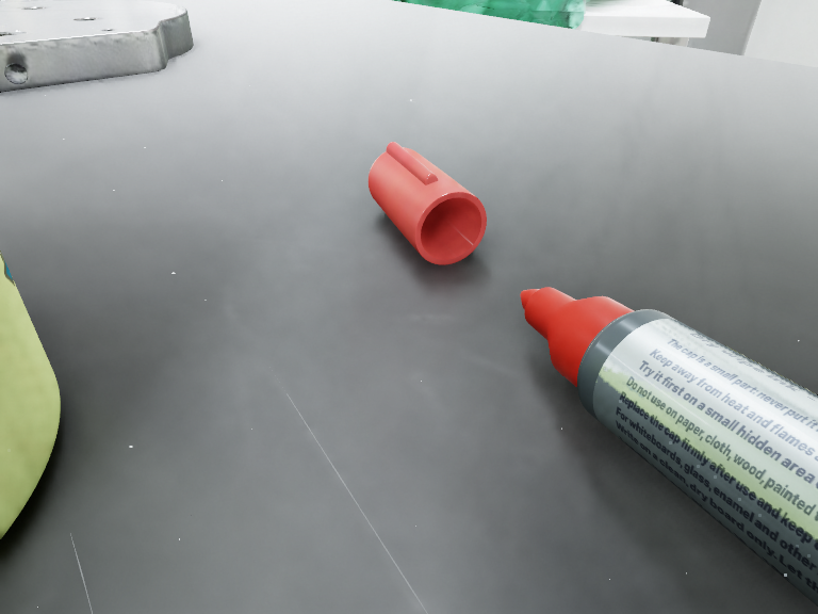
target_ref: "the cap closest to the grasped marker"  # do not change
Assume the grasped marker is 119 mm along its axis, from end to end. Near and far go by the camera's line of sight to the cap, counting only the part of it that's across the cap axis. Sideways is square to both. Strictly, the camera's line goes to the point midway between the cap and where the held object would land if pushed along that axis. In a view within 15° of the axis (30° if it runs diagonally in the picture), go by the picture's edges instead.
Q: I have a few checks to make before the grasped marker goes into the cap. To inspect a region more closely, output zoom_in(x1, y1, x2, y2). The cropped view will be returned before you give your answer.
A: zoom_in(270, 150, 640, 520)
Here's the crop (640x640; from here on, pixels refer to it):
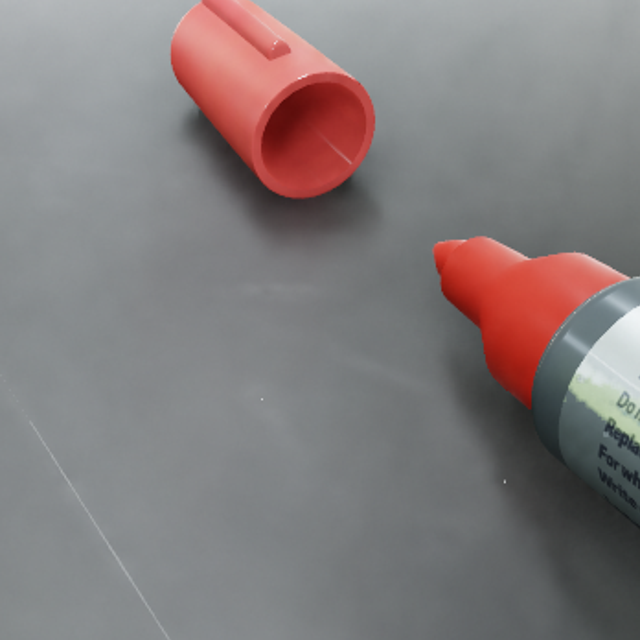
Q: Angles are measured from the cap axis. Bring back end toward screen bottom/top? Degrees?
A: Toward screen bottom, 6°
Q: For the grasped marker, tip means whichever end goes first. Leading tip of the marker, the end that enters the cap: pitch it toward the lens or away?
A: Toward the lens
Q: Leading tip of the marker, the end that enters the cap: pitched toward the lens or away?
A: Away
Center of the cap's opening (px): (314,137)
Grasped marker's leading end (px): (437,247)
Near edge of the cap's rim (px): (279,104)
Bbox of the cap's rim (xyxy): [261, 82, 366, 189]
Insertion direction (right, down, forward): [-0.38, -0.52, 0.76]
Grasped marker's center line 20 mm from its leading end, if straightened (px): (554,358)
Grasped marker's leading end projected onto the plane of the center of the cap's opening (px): (316,133)
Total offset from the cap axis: 1 mm
